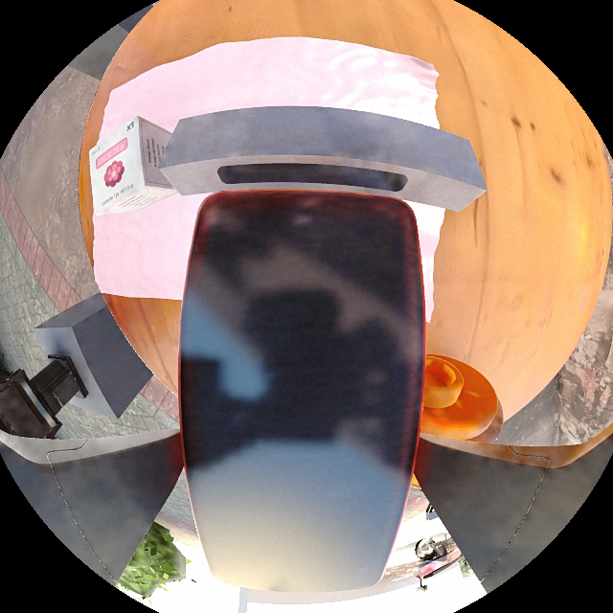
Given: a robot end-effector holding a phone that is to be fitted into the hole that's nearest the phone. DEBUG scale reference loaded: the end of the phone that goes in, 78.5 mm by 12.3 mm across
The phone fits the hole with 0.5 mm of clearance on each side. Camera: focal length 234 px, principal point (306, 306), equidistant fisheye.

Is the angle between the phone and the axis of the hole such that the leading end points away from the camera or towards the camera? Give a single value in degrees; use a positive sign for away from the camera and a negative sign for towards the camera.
3
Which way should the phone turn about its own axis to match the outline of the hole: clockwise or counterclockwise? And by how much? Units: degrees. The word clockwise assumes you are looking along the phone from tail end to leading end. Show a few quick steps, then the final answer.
Across its leading end, its midline runs from (214, 196) to (401, 203)
Matched to the hole, that would run from (214, 196) to (401, 203)
So it's rolled about 0°
=> 0°
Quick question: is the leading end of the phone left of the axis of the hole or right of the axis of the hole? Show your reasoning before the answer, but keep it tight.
Leading end at (308, 194), hole at (313, 173)
Gap along the axis ≈ 13.8 mm
Pushed straight in, it lands at (309, 165)
Its miss has a component of 3.9 px left
Scale that way ≈ 2.54 px/mm
Offset = 3.9 / 2.54 = 1.5 mm
=> left
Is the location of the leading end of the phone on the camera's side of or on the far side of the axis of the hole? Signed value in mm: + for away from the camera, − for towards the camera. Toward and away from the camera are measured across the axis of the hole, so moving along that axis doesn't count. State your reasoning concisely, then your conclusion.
Leading end at (308, 194), hole at (313, 173)
Gap along the axis ≈ 13.8 mm
Pushed straight in, it lands at (309, 165)
Its miss has a component of 7.8 px towards the camera
Scale that way ≈ 1.52 px/mm
Offset = 7.8 / 1.52 = 5.1 mm
=> -5.1
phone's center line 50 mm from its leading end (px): (303, 336)
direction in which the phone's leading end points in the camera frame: [0.03, -0.99, 0.16]
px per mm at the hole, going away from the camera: 1.5
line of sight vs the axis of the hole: 52°
